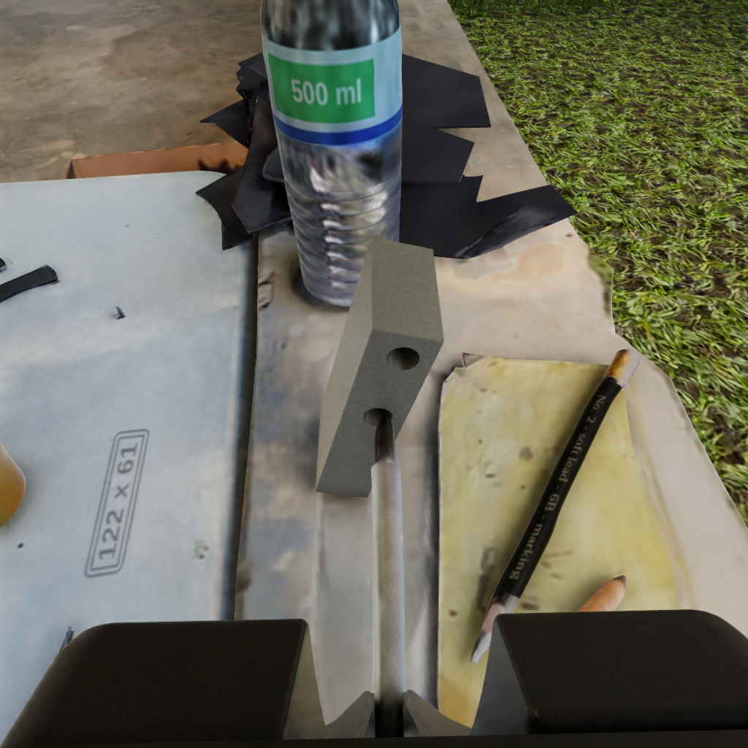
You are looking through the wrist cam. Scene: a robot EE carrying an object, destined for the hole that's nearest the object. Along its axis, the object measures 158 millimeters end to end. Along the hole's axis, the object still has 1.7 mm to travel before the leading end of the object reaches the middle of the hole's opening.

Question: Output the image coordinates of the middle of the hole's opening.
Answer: (377, 417)
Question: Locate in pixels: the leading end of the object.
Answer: (385, 417)
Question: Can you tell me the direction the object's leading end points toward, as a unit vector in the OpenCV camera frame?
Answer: [0.01, -0.71, 0.70]
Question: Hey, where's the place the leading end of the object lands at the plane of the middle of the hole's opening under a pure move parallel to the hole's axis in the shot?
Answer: (385, 413)
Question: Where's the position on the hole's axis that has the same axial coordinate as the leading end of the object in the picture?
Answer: (377, 421)
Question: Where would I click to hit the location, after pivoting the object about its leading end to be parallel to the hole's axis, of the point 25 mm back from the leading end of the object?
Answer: (387, 477)
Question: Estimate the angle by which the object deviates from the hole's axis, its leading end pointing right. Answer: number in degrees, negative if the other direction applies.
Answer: 1
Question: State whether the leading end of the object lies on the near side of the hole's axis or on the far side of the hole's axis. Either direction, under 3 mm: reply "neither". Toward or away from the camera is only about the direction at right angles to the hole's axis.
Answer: neither
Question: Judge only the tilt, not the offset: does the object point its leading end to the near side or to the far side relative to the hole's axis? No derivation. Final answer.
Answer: Far side
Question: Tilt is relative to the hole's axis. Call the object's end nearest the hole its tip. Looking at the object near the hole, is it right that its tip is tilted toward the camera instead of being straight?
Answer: No
